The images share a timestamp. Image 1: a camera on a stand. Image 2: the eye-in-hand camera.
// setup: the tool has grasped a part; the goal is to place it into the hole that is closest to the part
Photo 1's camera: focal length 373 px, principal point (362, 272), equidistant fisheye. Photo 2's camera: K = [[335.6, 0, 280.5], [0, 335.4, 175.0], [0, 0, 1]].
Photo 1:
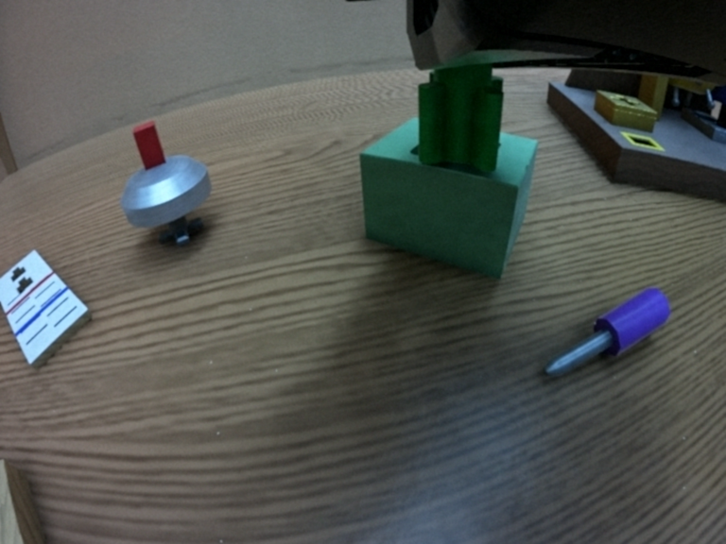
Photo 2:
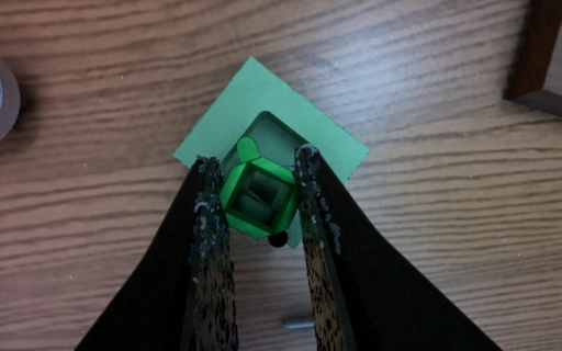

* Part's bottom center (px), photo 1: (460, 152)
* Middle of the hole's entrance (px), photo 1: (457, 147)
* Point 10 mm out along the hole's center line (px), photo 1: (458, 122)
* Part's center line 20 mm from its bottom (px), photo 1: (463, 97)
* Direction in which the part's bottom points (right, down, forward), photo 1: [0.07, 0.74, 0.67]
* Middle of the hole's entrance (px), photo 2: (270, 161)
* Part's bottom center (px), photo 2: (263, 187)
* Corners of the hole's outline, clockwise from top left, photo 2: (263, 107), (324, 154), (277, 215), (216, 167)
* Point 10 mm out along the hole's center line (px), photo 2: (271, 159)
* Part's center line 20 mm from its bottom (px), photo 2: (262, 191)
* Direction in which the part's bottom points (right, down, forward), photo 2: [-0.03, -0.01, 1.00]
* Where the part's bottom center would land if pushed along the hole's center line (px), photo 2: (263, 187)
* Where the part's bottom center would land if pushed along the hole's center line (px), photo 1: (460, 157)

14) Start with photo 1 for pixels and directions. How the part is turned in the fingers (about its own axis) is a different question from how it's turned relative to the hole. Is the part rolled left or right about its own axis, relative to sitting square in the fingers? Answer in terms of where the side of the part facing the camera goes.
Left

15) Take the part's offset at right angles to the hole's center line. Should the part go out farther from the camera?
Yes

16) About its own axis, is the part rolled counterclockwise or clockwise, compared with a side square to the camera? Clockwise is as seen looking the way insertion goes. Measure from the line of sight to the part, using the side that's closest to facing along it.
Clockwise

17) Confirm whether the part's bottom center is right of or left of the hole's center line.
Right

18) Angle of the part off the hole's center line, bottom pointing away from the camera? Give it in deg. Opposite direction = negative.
1

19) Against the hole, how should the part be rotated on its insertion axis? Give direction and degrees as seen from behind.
Clockwise 12°

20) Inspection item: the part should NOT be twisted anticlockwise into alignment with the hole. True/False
True

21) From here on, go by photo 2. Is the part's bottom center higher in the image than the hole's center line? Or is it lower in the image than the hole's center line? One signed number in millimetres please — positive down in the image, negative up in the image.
10.0

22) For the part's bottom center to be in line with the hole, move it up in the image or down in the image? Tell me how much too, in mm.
10.0 mm up
